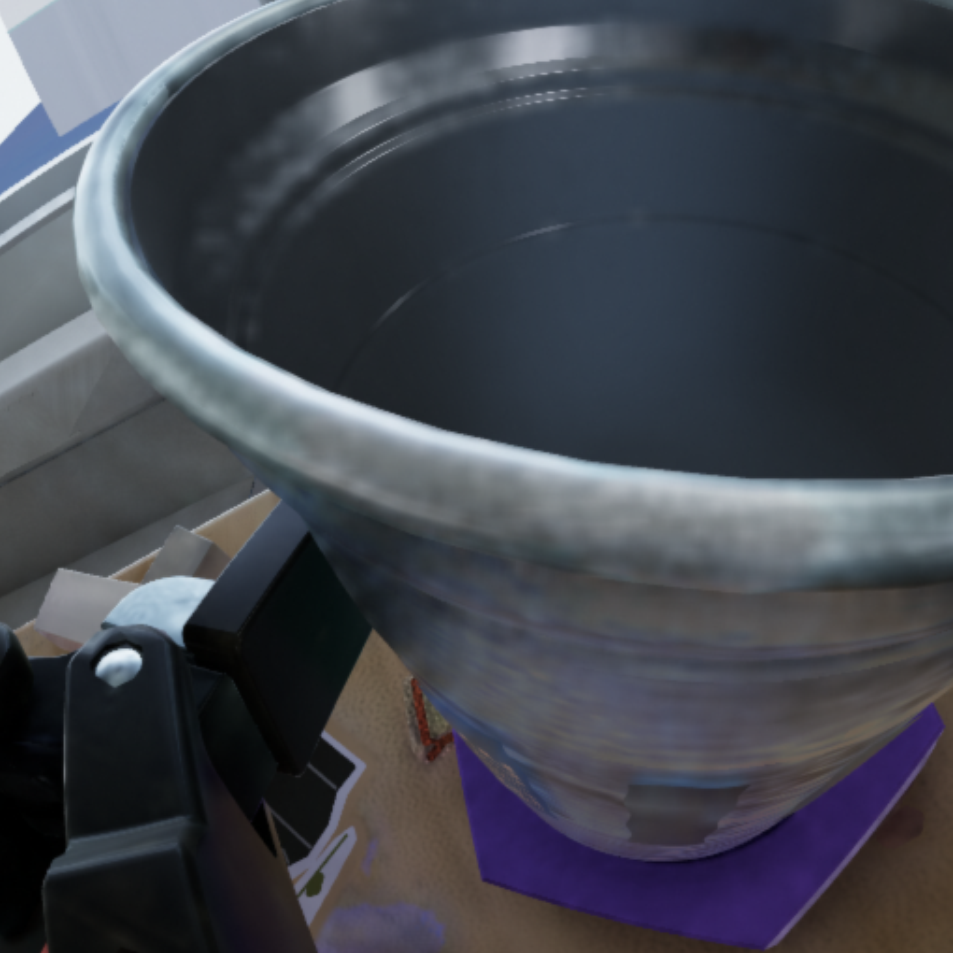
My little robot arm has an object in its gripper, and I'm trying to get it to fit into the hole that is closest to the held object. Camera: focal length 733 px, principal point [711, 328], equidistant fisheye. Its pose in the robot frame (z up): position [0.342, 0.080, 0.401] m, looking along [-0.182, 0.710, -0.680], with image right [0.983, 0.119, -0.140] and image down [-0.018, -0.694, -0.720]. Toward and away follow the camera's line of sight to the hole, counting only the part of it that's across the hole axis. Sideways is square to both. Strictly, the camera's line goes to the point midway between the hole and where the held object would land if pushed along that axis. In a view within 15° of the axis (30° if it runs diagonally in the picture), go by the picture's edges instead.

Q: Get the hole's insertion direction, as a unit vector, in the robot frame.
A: [0.00, 0.00, -1.00]
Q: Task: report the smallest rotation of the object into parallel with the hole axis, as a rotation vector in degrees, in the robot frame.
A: [7, -12, 0]
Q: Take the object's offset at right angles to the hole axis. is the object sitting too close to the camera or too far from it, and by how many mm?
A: too close to the camera, 2.5 mm
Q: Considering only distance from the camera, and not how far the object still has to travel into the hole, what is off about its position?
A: It is too close to the camera
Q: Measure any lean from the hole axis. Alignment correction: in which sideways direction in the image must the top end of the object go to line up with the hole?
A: Left
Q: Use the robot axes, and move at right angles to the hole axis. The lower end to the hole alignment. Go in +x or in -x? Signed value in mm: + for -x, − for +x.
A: -0.1
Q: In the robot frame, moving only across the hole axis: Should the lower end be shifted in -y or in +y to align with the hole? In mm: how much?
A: +y, 3.4 mm
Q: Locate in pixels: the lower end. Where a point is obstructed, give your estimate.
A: [658, 699]
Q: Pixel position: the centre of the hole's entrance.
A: [669, 697]
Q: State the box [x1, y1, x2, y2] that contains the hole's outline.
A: [508, 552, 843, 863]
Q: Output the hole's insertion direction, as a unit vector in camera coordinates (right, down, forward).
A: [0.14, 0.72, 0.68]
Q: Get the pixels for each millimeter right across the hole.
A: 4.8
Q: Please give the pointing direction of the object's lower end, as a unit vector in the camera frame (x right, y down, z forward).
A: [-0.09, 0.79, 0.61]
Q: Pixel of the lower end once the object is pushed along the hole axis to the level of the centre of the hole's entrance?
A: [666, 712]
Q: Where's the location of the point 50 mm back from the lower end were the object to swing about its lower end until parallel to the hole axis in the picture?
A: [586, 591]
